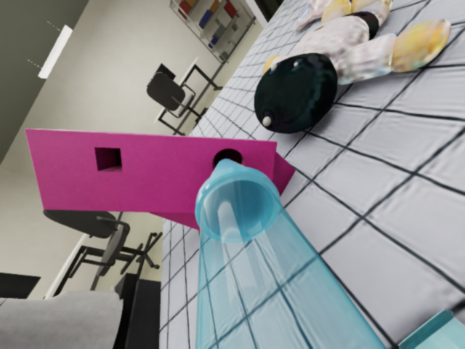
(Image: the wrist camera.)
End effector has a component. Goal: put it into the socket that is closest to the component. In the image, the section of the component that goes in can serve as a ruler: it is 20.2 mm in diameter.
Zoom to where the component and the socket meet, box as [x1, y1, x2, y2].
[170, 110, 300, 240]
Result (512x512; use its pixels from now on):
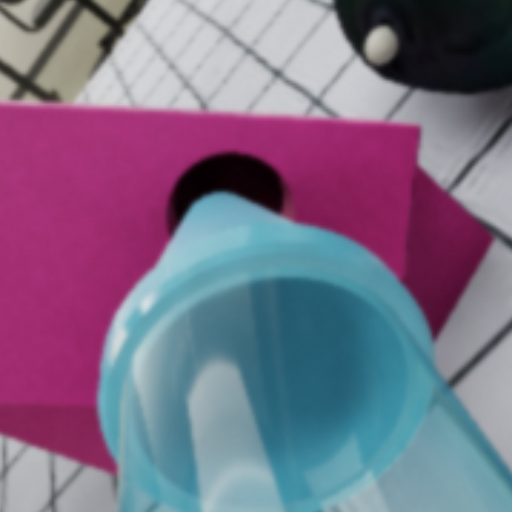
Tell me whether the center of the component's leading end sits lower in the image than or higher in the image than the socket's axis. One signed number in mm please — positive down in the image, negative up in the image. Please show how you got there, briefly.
Leading end at (219, 224), socket at (231, 217)
Gap along the axis ≈ 1.8 mm
Pushed straight in, it lands at (219, 222)
Its miss has a component of 5.2 px down in the image
Scale that way ≈ 6.05 px/mm
Offset = 5.2 / 6.05 = 0.9 mm
So: 0.9
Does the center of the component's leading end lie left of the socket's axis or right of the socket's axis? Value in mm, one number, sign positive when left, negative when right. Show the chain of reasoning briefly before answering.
Leading end at (219, 224), socket at (231, 217)
Gap along the axis ≈ 1.8 mm
Pushed straight in, it lands at (219, 222)
Its miss has a component of 11.4 px left
Scale that way ≈ 6.15 px/mm
Offset = 11.4 / 6.15 = 1.9 mm
So: 1.9
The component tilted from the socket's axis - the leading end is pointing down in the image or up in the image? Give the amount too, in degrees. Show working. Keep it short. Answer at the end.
Leading end at (219, 224)
50 mm back along its center line: (282, 429)
If it were straight, that would be at (224, 337)
The difference has a component of 99.0 px down in the image
At about 10.62 px/mm, that's 99.0 / 10.62 = 9.3 mm
Its back end leans asin(9.3 / 50) = 11° that way, so its leading end points up in the image
So: up, 11°
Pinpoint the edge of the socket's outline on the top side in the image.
(230, 152)
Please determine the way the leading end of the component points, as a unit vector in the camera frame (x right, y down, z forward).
[-0.15, -0.41, 0.90]
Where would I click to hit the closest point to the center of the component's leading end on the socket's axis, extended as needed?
(231, 219)
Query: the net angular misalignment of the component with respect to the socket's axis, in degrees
12°
